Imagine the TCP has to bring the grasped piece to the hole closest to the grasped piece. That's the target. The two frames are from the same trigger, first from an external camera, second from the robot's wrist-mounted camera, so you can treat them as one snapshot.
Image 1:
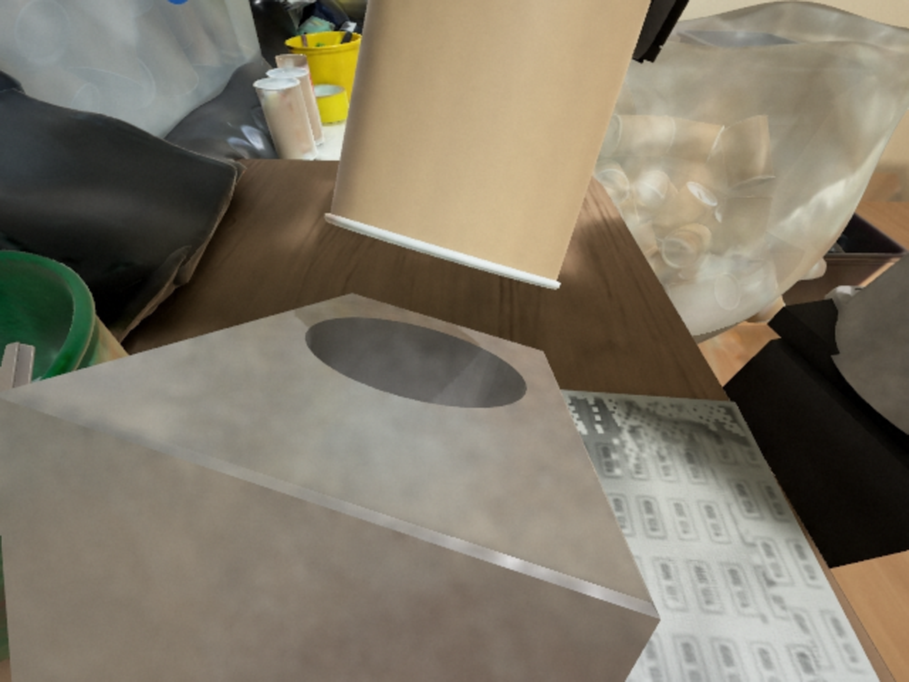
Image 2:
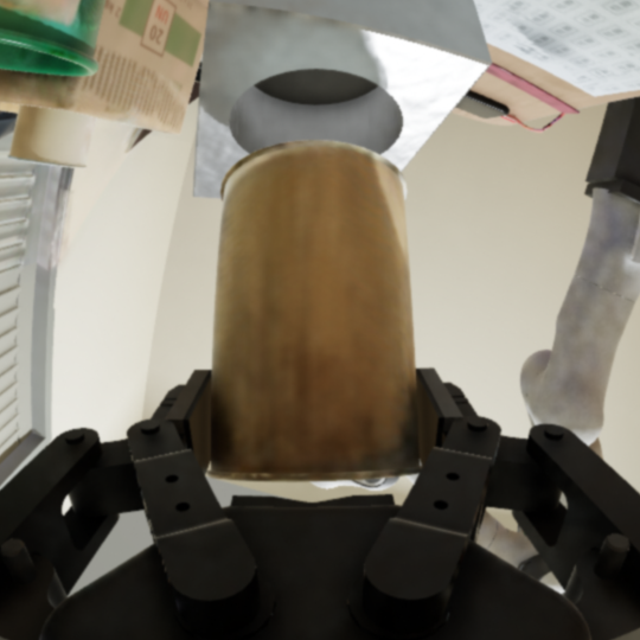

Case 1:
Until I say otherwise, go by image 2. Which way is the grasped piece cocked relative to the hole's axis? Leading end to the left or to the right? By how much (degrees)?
left, 1°

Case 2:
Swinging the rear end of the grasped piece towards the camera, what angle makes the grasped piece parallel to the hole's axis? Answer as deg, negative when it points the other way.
-1

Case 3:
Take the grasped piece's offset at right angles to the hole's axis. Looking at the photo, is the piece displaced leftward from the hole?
Yes

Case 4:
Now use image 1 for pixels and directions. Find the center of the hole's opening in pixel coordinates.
[421, 353]

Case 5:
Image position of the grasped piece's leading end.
[444, 256]

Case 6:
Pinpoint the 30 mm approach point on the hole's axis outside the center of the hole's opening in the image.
[447, 258]

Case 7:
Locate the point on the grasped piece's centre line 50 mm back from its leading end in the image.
[498, 61]

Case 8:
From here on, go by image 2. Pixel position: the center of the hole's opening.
[316, 126]

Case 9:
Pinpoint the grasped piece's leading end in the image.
[313, 192]

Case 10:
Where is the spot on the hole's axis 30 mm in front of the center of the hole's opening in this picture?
[316, 191]

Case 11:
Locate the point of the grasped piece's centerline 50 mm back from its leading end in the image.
[315, 326]

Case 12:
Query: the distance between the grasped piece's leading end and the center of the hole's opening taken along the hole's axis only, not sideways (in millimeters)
30.3 mm

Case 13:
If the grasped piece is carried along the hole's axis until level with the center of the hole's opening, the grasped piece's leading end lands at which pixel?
[314, 126]

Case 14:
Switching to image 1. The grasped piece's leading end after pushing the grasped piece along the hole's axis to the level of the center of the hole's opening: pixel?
[418, 353]
